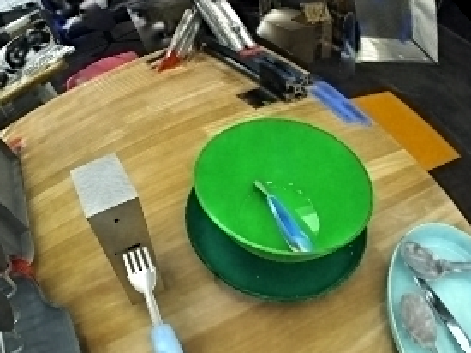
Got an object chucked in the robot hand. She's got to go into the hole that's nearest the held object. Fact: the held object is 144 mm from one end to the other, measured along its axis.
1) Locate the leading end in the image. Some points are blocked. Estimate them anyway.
(134,250)
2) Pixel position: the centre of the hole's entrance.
(127,249)
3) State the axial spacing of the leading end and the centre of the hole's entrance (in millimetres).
8.5 mm
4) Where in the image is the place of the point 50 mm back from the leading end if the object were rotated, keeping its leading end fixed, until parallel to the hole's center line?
(160,313)
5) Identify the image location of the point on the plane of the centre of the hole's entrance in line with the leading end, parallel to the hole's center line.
(130,241)
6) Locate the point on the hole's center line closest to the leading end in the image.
(131,258)
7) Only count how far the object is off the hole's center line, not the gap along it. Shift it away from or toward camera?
Away
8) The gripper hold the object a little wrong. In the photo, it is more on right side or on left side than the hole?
Right side
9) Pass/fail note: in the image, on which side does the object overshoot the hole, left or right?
Right
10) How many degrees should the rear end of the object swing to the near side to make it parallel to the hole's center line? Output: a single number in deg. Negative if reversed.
5
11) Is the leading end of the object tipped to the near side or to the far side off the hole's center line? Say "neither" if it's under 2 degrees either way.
Near side
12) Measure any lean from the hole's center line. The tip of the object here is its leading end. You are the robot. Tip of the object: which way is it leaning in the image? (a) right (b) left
a
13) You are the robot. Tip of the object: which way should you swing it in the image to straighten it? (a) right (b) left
b
